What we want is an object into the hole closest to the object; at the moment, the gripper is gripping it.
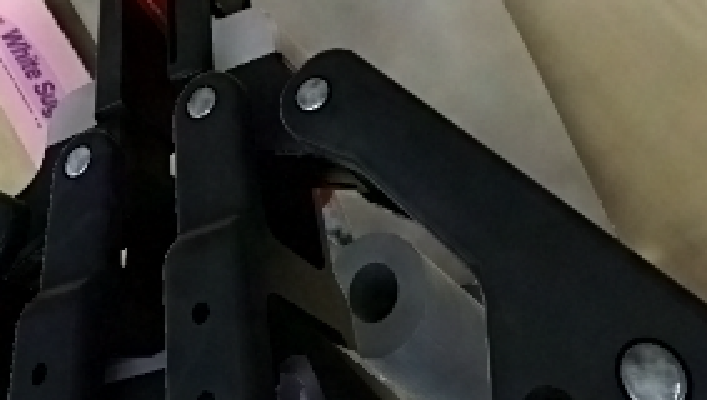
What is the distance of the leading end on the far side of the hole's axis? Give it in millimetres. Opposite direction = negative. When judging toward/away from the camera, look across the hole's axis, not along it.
0.8

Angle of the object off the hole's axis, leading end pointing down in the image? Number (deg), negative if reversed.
12

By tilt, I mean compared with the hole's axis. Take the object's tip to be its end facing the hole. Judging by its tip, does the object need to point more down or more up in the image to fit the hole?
up

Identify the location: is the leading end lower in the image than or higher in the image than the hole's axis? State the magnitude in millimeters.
5.4 mm higher

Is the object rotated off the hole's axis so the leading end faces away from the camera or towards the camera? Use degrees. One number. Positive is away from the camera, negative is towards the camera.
-6

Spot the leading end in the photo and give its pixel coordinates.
[345, 238]

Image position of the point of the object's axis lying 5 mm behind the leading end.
[335, 224]

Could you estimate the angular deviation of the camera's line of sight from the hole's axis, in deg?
36

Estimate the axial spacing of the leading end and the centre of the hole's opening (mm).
16.8

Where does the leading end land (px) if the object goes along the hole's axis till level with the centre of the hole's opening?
[382, 269]

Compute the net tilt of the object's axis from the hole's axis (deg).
13
